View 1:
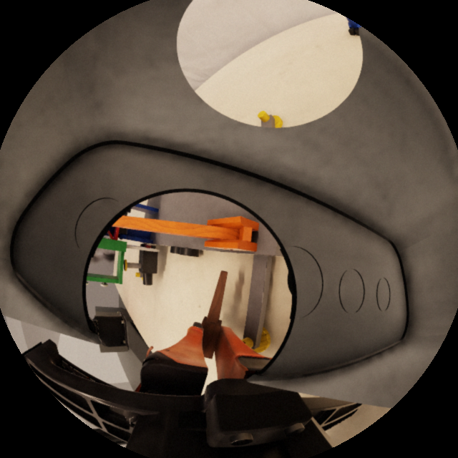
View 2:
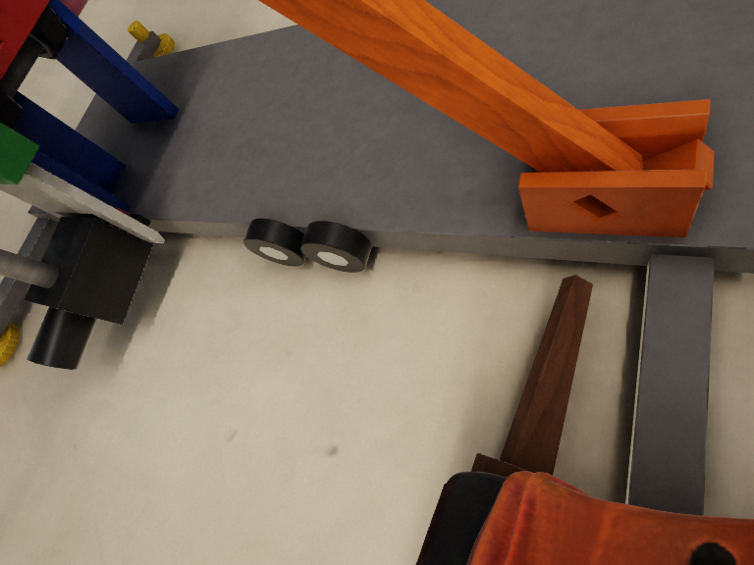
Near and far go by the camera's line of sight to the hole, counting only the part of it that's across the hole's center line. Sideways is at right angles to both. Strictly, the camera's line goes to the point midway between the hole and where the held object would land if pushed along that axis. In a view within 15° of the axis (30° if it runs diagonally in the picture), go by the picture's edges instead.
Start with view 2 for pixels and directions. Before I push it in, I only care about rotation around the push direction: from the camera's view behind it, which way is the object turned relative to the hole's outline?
Counterclockwise
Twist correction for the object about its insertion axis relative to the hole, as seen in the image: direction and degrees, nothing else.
clockwise 9°
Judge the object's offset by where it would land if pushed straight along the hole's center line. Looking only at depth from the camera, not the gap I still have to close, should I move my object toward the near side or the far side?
Toward the near side.
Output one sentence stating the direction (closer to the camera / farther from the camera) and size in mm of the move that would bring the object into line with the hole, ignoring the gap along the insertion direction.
Move it 1.6 mm closer to the camera.
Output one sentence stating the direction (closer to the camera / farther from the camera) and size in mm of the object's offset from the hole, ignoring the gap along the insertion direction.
The object is 1.6 mm farther from the camera.
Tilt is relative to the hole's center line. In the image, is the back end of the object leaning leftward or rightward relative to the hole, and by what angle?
Leftward, 7°
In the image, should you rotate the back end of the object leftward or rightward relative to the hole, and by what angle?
Rightward, 7°
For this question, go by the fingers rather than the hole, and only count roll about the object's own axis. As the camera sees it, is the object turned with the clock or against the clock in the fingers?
against
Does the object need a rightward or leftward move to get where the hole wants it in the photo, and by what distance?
Rightward, 1.5 mm
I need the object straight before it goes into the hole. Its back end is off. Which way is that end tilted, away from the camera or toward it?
Toward the camera.
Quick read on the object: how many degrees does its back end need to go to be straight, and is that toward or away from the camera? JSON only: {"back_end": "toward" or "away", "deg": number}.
{"back_end": "away", "deg": 4}
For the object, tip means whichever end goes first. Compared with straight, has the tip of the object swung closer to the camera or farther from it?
farther
